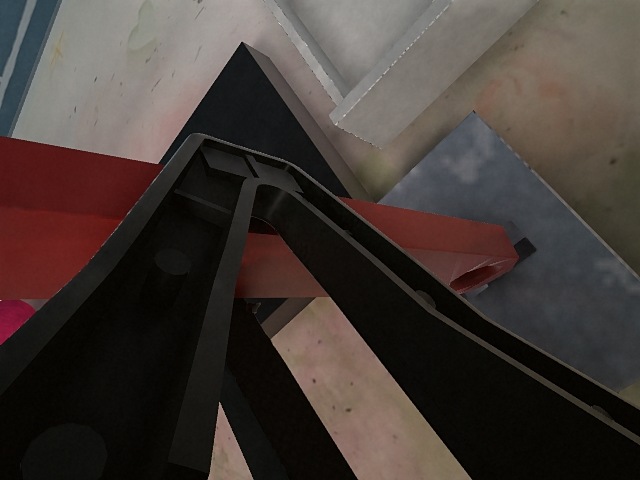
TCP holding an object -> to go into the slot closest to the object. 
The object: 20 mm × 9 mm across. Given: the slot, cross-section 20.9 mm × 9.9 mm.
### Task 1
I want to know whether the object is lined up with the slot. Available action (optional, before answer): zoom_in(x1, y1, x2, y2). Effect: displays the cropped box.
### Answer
zoom_in(410, 120, 620, 330)
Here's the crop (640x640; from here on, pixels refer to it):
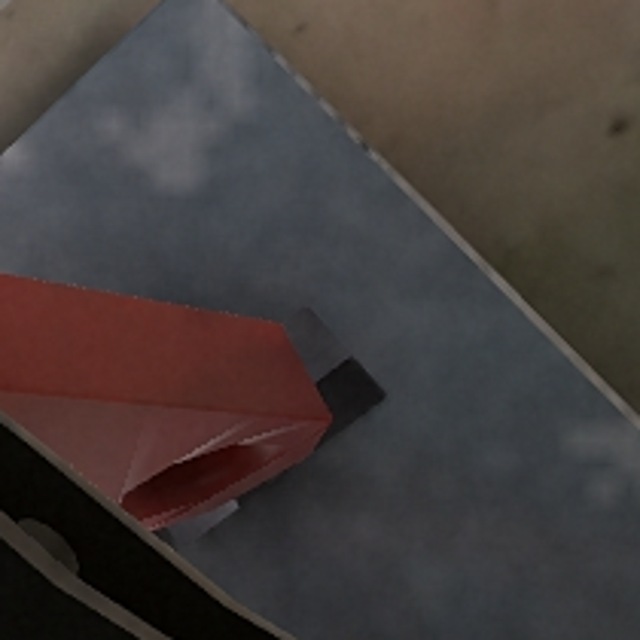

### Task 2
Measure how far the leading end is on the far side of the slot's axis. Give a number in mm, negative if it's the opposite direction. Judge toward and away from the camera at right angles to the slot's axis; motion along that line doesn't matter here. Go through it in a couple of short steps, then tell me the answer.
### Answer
Leading end at [236, 436], slot at [243, 428]
Gap along the axis ≈ 2.0 mm
Pushed straight in, it lands at [243, 437]
Its miss has a component of 1.3 px to the near side
Scale that way ≈ 12.2 px/mm
Offset = 1.3 / 12.2 = 0.1 mm
Answer: -0.1

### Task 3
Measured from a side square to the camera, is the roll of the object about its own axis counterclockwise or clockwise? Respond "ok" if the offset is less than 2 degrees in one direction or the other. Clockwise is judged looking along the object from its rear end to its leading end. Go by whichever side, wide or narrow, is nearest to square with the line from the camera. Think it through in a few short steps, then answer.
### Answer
Across its leading end, its midline runs from [212, 390] to [260, 484]
Square to the camera, that would run from [239, 382] to [232, 490]
So it's rolled about 33° counterclockwise
Answer: counterclockwise

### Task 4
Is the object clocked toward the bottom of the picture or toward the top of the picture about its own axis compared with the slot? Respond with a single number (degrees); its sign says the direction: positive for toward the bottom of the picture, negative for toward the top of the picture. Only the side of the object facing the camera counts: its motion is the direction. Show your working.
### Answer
Across its leading end, its midline runs from [212, 390] to [260, 484]
Matched to the slot, that would run from [205, 395] to [267, 479]
So it's rolled about 10° toward the bottom of the picture
Answer: 10

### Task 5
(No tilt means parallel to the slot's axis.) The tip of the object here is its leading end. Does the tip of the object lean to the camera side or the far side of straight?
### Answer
It leans to the camera side, by 14°.

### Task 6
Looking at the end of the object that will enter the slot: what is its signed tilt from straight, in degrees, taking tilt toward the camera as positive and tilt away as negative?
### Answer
14°

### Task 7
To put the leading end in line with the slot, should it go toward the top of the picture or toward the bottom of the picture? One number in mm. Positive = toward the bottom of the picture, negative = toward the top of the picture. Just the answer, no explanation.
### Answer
-0.7
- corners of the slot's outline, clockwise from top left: [113, 458], [306, 303], [388, 396], [182, 549]
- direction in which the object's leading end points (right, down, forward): [0.78, 0.07, 0.62]
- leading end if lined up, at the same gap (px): [236, 427]
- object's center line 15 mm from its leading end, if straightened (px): [175, 427]
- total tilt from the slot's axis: 14 degrees
